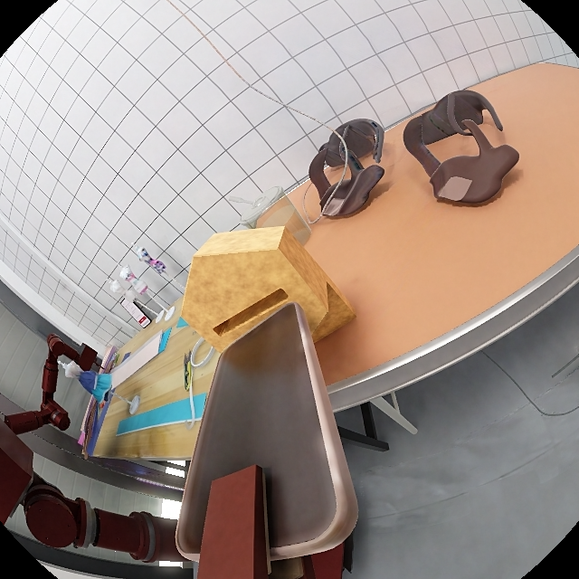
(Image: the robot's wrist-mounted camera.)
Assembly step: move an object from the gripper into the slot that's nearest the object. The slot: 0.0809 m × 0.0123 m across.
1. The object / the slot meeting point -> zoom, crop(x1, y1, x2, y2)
crop(90, 230, 400, 540)
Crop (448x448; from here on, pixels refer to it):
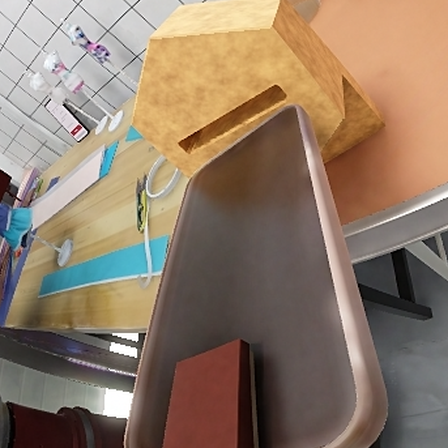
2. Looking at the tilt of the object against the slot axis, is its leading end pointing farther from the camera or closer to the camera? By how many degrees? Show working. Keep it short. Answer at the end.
Leading end at [245, 144]
50 mm back along its center line: [241, 199]
If it were straight, that would be at [227, 215]
The difference has a component of 16.4 px closer to the camera
At about 1.34 px/mm, that's 16.4 / 1.34 = 12.2 mm
Its tail end leans asin(12.2 / 50) = 14° that way, so its leading end points farther from the camera
So: farther, 14 degrees
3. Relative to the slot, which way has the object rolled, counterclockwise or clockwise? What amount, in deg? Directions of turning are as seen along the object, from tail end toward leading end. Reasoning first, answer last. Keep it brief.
Across its leading end, its midline runs from [203, 174] to [292, 110]
Matched to the slot, that would run from [202, 173] to [293, 111]
So it's rolled about 1° counterclockwise
So: counterclockwise, 1 degree
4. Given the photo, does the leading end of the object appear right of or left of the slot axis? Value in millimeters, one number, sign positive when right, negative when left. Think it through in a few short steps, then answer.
Leading end at [245, 144], slot at [228, 123]
Gap along the axis ≈ 13.4 mm
Pushed straight in, it lands at [249, 129]
Its miss has a component of 22.0 px right
Scale that way ≈ 1.71 px/mm
Offset = 22.0 / 1.71 = 12.9 mm
So: 12.9
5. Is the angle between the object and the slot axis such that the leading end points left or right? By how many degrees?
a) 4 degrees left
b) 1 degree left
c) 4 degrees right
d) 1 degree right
a
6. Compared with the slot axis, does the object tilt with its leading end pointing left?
yes
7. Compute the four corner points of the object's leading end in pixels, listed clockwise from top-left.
[196, 167], [286, 103], [298, 118], [209, 180]
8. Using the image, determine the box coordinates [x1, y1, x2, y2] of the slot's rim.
[176, 83, 290, 155]
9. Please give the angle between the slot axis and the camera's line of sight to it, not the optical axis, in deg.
40 degrees
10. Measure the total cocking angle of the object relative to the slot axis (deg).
15 degrees
